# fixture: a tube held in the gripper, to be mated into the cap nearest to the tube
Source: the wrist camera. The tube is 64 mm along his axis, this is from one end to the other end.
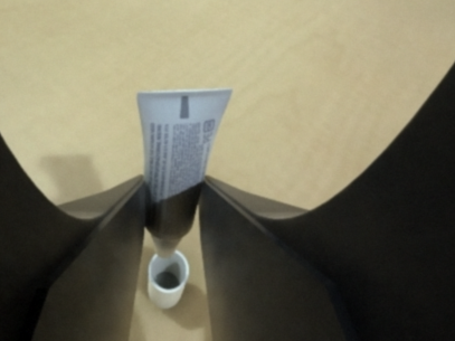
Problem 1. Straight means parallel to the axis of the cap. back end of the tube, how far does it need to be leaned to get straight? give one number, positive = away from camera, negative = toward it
-10°
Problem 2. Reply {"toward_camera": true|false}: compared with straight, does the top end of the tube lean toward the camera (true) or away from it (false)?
{"toward_camera": false}
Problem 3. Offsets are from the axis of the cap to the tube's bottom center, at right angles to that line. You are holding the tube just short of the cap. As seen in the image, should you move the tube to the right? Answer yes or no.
Yes
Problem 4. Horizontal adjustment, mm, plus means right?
3 mm
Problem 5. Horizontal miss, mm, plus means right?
-3 mm
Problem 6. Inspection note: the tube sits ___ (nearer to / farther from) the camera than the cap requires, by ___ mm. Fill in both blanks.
Nearer to, 2 mm
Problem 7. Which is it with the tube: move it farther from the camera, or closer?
Move it farther from the camera, 2 mm.
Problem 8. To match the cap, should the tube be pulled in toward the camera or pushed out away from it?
Pushed out
